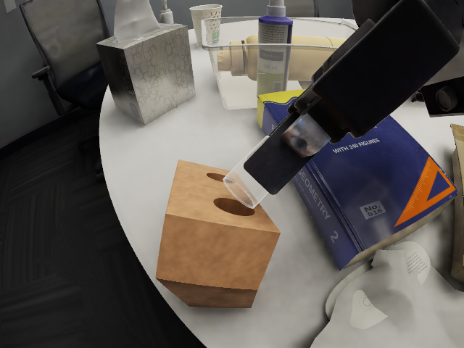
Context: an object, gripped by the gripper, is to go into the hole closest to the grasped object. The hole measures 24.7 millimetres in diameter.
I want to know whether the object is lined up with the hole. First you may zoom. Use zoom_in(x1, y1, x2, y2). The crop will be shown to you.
zoom_in(170, 130, 270, 230)
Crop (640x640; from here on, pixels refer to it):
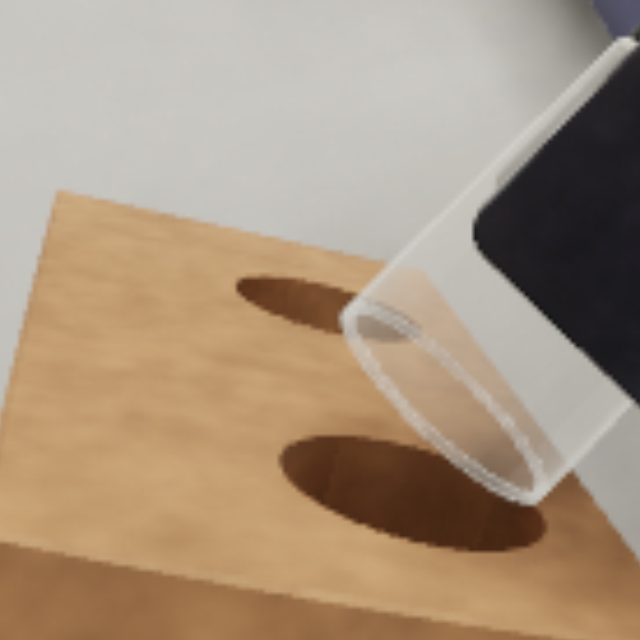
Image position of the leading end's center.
(442, 404)
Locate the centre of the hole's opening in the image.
(413, 490)
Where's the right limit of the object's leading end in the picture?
(540, 495)
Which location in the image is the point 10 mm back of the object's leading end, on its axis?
(520, 325)
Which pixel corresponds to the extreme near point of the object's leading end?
(431, 444)
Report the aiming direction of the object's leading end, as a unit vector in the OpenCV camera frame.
[-0.67, 0.71, 0.21]
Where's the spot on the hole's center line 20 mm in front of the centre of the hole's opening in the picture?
(473, 279)
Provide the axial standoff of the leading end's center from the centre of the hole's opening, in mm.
8.4 mm
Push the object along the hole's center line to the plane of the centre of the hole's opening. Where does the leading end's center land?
(417, 490)
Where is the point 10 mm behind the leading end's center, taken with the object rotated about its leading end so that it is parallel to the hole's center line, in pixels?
(472, 297)
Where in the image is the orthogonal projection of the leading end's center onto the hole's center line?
(438, 404)
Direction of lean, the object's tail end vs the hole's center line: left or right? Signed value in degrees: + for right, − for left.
28
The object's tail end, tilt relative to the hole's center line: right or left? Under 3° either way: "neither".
Right
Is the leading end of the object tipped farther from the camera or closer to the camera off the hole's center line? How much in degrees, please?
0°
